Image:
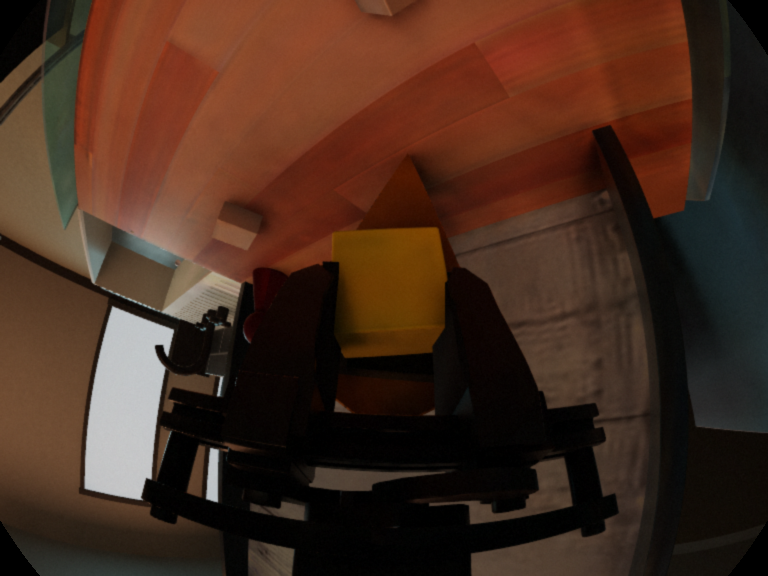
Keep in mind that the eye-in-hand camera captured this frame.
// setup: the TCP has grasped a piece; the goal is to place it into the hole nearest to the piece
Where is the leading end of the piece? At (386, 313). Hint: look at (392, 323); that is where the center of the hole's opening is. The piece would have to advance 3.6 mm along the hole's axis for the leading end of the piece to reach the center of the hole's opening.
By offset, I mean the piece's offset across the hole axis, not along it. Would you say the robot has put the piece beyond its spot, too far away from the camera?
Yes

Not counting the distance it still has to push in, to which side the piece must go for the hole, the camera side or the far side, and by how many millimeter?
To the camera side, 2 mm.

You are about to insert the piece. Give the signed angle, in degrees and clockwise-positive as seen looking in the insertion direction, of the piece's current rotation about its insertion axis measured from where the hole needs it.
-10°

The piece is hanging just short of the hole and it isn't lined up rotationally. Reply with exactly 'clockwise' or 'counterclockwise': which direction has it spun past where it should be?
counterclockwise

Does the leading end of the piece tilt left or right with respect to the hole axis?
Left

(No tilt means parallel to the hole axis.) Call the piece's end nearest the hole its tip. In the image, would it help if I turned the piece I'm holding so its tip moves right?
Yes
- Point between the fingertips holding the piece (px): (390, 292)
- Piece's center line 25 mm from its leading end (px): (389, 281)
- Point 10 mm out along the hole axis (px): (391, 313)
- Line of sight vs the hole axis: 17°
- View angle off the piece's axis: 20°
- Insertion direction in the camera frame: [0.05, 0.40, 0.91]
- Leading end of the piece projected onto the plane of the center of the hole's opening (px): (387, 317)
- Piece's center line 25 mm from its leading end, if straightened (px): (382, 282)
